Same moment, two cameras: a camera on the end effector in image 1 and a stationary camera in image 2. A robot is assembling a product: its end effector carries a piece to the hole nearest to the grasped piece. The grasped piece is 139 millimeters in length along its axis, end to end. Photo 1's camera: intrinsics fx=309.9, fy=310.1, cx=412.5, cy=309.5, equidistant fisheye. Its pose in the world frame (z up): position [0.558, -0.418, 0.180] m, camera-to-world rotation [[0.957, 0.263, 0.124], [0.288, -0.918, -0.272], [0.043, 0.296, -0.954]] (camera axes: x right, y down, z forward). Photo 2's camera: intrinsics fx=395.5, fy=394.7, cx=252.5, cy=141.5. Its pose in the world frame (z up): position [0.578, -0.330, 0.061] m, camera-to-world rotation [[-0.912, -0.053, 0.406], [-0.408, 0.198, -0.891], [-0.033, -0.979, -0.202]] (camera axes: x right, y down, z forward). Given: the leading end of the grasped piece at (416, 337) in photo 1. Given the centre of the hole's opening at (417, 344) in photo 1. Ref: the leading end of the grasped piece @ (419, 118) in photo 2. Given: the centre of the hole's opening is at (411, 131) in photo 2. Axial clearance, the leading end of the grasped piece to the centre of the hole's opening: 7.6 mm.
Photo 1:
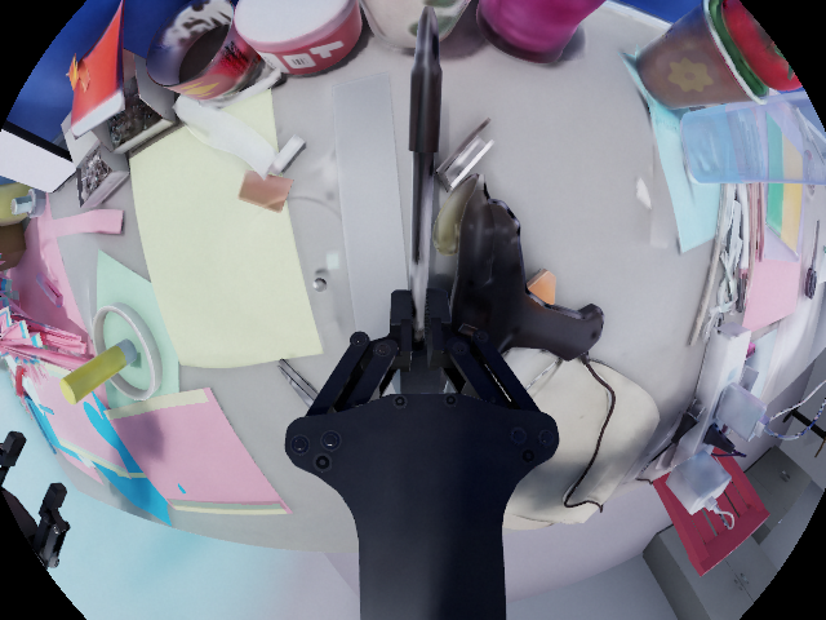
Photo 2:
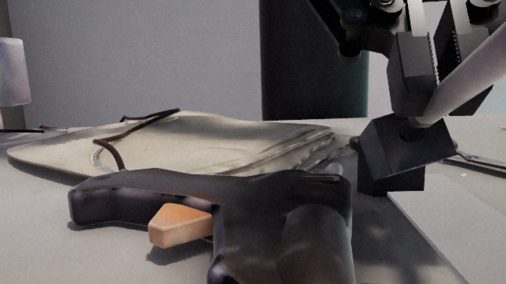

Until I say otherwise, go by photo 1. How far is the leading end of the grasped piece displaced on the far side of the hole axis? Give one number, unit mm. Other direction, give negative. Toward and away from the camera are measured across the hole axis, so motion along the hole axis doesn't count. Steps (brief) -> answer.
Photo 1: leading end at (416, 337), hole at (417, 344)
Photo 2: leading end at (419, 118), hole at (411, 131)
Let g be the gap along the axis, d the offset away from photo 1's camera, and s the offset to the right in photo 1
s ≈ -0.5 mm
In photo 1 it looks 3.3 mm out along the axis: 0.71 g + 0.7 d = 3.3
In photo 2 it looks 4.5 mm out along the axis: 0.3 g - 0.61 d - 0.73 s = 4.5
Solving: g = 7.6 mm, d = -3.0 mm
Answer: -3.0
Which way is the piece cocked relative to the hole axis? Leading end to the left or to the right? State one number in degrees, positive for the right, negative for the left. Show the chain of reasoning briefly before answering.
Leading end at (416, 337)
50 mm back along its center line: (420, 243)
If it were straight, that would be at (419, 244)
The difference has a component of 0.8 px to the right
At about 2.55 px/mm, that's 0.8 / 2.55 = 0.3 mm
Its rear end leans asin(0.3 / 50) = 0° that way
Answer: 0
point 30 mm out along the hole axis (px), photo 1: (418, 296)
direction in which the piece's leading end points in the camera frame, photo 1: [-0.02, 0.79, 0.61]
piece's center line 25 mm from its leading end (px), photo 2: (444, 98)
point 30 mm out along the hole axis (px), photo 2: (439, 111)
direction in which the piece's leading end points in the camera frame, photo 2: [0.14, 0.15, 0.98]
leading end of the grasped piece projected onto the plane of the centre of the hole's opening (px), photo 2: (413, 123)
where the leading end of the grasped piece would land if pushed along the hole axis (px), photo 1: (415, 348)
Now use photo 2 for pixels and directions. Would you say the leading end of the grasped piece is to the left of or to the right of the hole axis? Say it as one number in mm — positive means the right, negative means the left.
0.8
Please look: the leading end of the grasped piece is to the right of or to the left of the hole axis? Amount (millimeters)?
0.8 mm right
